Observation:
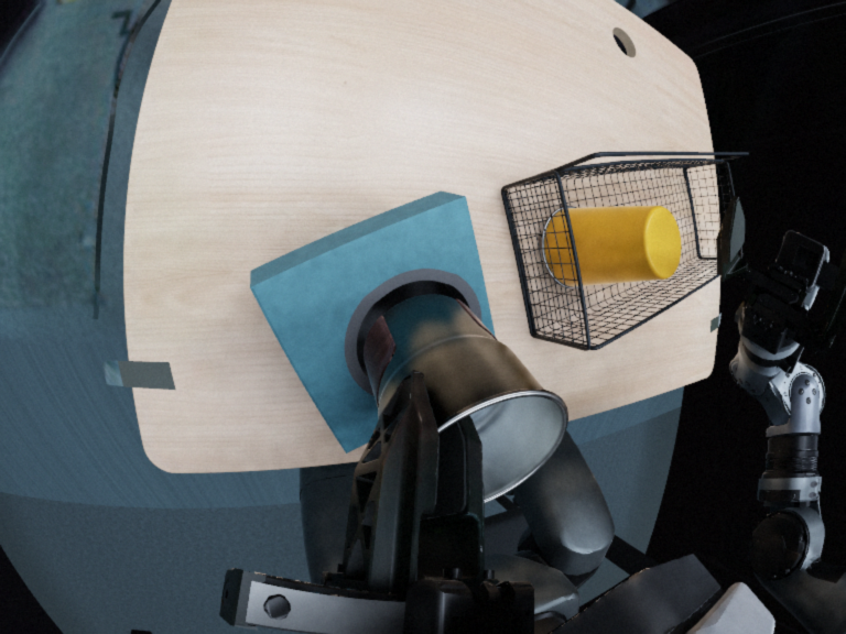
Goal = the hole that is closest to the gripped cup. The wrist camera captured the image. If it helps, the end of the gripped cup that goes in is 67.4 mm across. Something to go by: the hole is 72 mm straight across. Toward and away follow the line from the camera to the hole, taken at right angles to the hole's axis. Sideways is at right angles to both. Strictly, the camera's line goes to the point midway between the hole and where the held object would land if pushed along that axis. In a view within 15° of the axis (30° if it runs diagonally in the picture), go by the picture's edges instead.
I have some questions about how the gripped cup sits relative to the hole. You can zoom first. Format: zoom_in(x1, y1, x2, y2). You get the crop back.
zoom_in(270, 220, 580, 530)
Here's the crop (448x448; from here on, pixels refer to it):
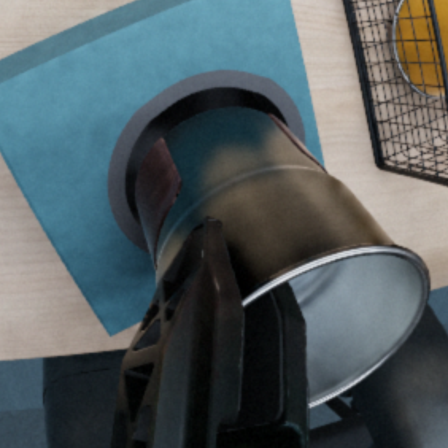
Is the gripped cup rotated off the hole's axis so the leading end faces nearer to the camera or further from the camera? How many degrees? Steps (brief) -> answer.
Leading end at (217, 177)
50 mm back along its center line: (268, 268)
If it were straight, that would be at (282, 248)
The difference has a component of 6.8 px further from the camera
At about 2.12 px/mm, that's 6.8 / 2.12 = 3.2 mm
Its back end leans asin(3.2 / 50) = 4° that way, so its leading end points nearer to the camera
=> 4° nearer
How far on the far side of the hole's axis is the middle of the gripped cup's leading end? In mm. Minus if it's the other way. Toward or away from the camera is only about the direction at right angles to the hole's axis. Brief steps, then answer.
Leading end at (217, 177), hole at (213, 172)
Gap along the axis ≈ 5.4 mm
Pushed straight in, it lands at (212, 171)
Its miss has a component of 1.3 px nearer to the camera
Scale that way ≈ 2.05 px/mm
Offset = 1.3 / 2.05 = 0.6 mm
=> -0.6
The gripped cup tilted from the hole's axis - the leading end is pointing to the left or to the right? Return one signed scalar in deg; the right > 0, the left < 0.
9
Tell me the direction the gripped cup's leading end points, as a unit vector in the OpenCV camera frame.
[-0.33, -0.52, 0.79]
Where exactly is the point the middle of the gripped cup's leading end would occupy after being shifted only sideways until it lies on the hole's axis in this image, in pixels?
(219, 178)
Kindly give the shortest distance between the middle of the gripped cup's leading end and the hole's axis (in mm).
0.7
